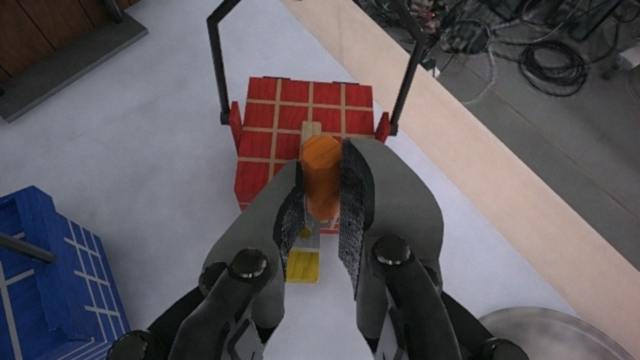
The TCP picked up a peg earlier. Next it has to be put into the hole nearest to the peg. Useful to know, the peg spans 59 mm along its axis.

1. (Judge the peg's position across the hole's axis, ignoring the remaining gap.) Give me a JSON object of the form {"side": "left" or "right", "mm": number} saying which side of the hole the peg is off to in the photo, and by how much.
{"side": "right", "mm": 8.2}
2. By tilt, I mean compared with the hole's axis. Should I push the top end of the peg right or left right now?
Right
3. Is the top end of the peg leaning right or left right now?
Left
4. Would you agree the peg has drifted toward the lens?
No
